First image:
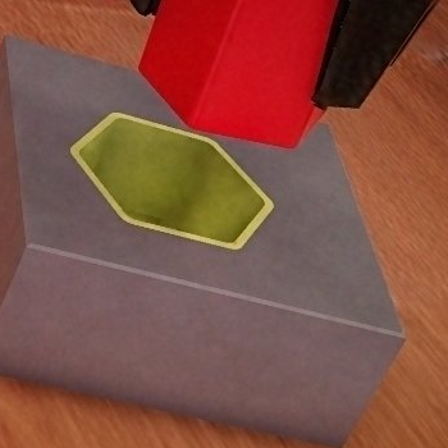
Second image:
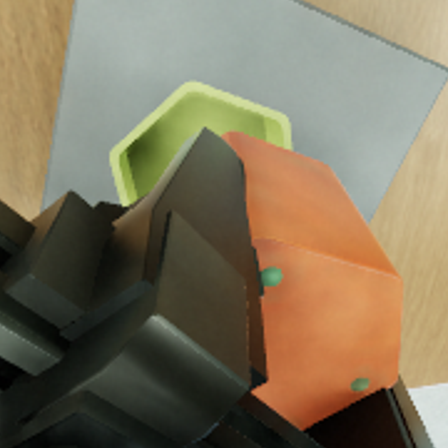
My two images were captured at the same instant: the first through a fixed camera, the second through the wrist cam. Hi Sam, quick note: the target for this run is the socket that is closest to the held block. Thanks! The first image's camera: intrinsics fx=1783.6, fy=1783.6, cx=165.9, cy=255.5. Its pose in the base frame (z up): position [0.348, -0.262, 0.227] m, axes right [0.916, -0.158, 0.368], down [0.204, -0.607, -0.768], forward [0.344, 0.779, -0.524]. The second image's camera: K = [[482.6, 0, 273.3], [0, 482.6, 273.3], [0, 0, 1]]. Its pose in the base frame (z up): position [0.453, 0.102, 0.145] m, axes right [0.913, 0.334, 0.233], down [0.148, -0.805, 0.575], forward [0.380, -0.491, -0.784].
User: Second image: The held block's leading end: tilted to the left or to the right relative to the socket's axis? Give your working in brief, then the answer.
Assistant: Leading end at [243, 230]
30 mm back along its center line: [263, 322]
If it were straight, that would be at [277, 322]
The difference has a component of 13.1 px to the left
At about 6.11 px/mm, that's 13.1 / 6.11 = 2.1 mm
Its tail end leans asin(2.1 / 30) = 4° that way, so its leading end points to the right
Final answer: right
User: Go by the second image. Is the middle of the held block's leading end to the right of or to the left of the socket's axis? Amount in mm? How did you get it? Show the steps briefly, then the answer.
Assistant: Leading end at [243, 230], socket at [207, 182]
Gap along the axis ≈ 24.2 mm
Pushed straight in, it lands at [225, 181]
Its miss has a component of 17.9 px to the right
Scale that way ≈ 3.98 px/mm
Offset = 17.9 / 3.98 = 4.5 mm
Final answer: 4.5 mm right
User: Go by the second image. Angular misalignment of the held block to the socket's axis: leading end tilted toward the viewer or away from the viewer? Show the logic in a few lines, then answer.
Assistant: If it were straight, the held block would be seen about 32° from end-on
It's seen about 31° from end-on
Its tail end leans 32 - 31 = 1° toward the viewer, so its leading end points away from the viewer
Final answer: away
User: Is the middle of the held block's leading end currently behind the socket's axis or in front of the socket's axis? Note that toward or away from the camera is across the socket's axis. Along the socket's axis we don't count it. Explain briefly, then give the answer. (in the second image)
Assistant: The second image: leading end at [243, 230], socket at [207, 182]
The first image: leading end at [230, 90], socket at [171, 178]
Let g be the gap along the axis, d the offset away from the second image's camera, and s the offset to the right in the second image
s ≈ 4.5 mm
In the second image it looks 11.5 mm out along the axis: 0.44 g + 0.9 d - 0.04 s = 11.5
In the first image it looks 22.6 mm out along the axis: 0.87 g - 0.28 d + 0.4 s = 22.6
Solving: g = 24.3 mm, d = 1.1 mm
Final answer: behind
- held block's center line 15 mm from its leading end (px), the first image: [253, 31]
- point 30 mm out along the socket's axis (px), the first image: [223, 66]
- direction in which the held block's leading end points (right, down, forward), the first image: [-0.30, 0.77, 0.56]
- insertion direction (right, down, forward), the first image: [-0.37, 0.77, 0.52]
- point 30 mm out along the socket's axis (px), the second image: [226, 246]
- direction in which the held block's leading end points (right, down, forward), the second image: [-0.16, -0.57, 0.80]
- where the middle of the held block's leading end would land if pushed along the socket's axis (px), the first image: [188, 179]
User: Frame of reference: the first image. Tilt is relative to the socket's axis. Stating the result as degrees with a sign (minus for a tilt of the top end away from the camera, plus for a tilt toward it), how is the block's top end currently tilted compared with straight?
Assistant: +2°
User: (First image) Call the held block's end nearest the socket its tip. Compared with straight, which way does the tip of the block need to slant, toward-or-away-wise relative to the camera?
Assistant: Toward the camera
